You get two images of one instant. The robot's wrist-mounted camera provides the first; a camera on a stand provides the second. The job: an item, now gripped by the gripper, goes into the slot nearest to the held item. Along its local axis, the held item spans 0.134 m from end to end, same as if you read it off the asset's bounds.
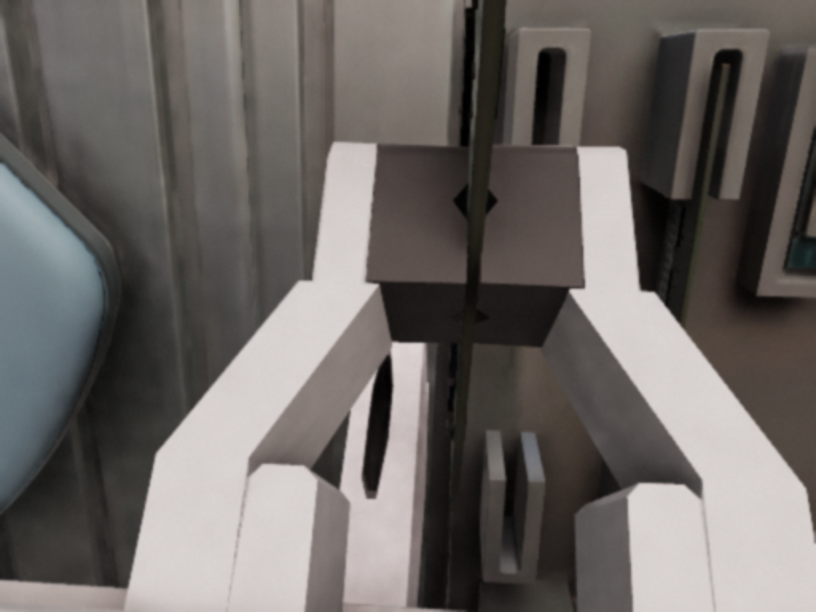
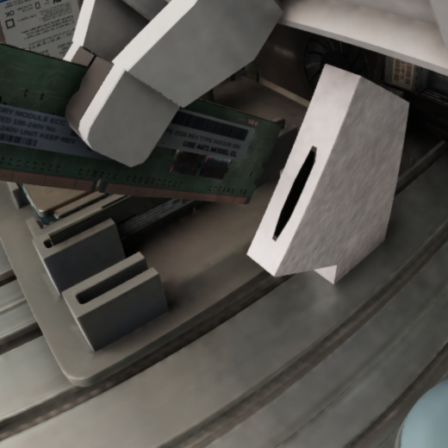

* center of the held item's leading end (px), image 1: [455, 436]

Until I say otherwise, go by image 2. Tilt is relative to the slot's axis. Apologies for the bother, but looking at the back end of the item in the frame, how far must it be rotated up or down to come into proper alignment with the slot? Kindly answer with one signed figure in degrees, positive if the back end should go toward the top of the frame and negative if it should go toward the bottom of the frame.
-2°

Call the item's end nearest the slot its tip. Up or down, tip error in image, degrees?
Down 2°

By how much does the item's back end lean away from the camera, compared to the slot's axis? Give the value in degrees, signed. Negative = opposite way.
-1
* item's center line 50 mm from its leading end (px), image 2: [149, 143]
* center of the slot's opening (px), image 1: [379, 418]
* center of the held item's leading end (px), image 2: [264, 164]
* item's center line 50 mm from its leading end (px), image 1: [465, 284]
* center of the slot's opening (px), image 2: [294, 195]

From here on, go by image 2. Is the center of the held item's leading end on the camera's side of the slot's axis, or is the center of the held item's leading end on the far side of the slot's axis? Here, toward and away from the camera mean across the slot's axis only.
far side

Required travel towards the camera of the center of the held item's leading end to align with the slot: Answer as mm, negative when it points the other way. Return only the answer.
+13.4

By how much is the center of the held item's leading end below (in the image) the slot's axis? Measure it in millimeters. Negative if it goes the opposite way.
-9.3

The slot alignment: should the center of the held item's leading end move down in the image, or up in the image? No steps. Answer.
down
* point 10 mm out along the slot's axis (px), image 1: [376, 393]
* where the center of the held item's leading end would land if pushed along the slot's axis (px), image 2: [266, 164]
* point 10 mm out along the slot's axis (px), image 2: [276, 194]
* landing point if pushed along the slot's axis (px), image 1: [454, 438]
